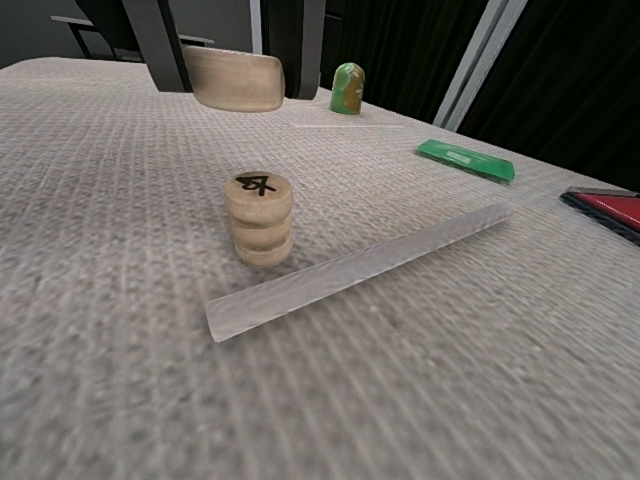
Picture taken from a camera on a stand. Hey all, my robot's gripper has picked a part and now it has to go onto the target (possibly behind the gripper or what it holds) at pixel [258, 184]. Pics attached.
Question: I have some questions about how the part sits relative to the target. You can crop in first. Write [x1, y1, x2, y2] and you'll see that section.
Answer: [160, 30, 410, 280]
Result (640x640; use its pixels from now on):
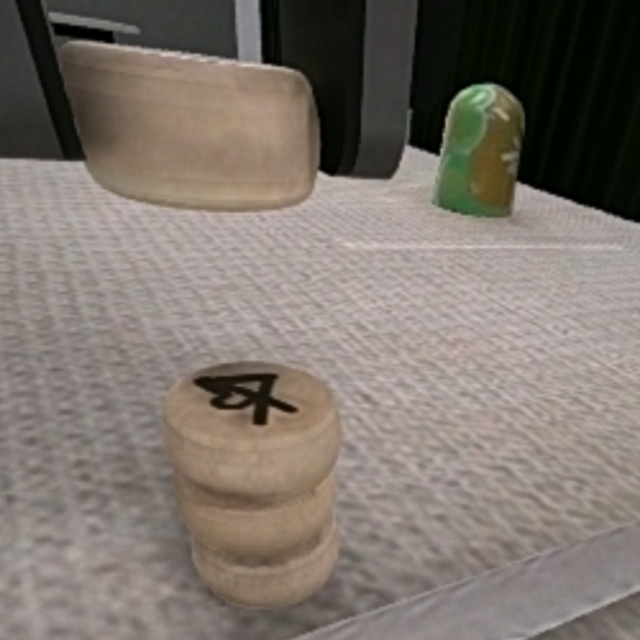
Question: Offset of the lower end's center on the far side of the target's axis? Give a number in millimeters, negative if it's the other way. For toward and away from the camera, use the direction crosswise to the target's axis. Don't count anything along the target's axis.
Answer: 5
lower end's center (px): (209, 190)
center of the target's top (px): (252, 394)
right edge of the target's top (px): (335, 391)
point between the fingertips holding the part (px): (195, 66)
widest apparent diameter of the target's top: 173 px
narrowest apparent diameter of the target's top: 83 px
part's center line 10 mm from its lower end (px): (192, 72)
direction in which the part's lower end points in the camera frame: [-0.10, 0.72, 0.68]
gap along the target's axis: 23 mm
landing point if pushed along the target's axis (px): (234, 377)
